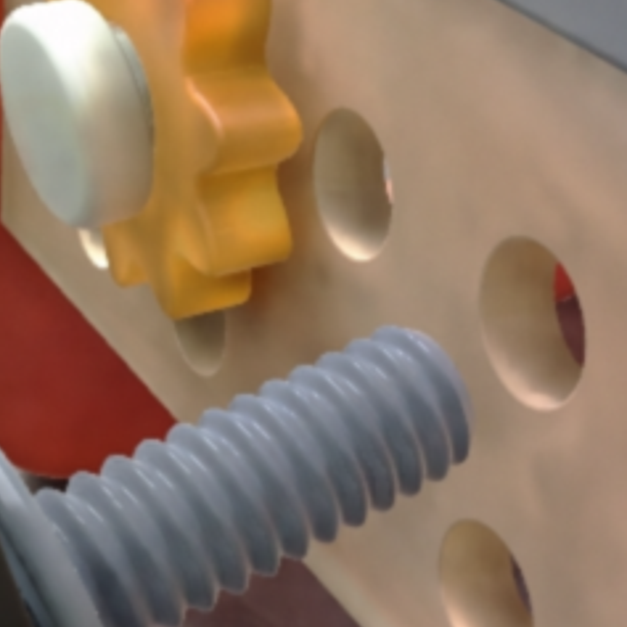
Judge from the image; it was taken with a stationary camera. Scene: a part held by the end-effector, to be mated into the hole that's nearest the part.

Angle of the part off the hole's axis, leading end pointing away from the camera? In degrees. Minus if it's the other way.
-7

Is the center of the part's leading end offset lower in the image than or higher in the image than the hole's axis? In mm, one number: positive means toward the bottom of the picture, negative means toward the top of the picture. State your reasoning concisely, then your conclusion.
Leading end at (440, 389), hole at (530, 323)
Gap along the axis ≈ 8.4 mm
Pushed straight in, it lands at (510, 371)
Its miss has a component of 42.8 px toward the bottom of the picture
Scale that way ≈ 9.96 px/mm
Offset = 42.8 / 9.96 = 4.3 mm
So: +4.3

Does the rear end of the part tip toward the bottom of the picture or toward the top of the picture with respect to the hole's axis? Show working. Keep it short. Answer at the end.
Leading end at (440, 389)
30 mm back along its center line: (148, 540)
If it were straight, that would be at (135, 464)
The difference has a component of 78.9 px toward the bottom of the picture
At about 11.78 px/mm, that's 78.9 / 11.78 = 6.7 mm
Its rear end leans asin(6.7 / 30) = 13° that way, so its leading end points toward the top of the picture
So: down

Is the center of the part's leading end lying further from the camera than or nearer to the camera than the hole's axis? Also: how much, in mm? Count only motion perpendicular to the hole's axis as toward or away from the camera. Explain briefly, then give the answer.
Leading end at (440, 389), hole at (530, 323)
Gap along the axis ≈ 8.4 mm
Pushed straight in, it lands at (510, 371)
Its miss has a component of 30.4 px further from the camera
Scale that way ≈ 5.66 px/mm
Offset = 30.4 / 5.66 = 5.4 mm
So: further, 5.4 mm

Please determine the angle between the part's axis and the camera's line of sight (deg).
67°

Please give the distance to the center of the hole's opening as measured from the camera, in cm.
15.0 cm

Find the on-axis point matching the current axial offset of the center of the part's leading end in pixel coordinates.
(459, 338)

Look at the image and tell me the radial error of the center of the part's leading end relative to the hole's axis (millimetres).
6.9 mm

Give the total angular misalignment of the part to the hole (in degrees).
15°
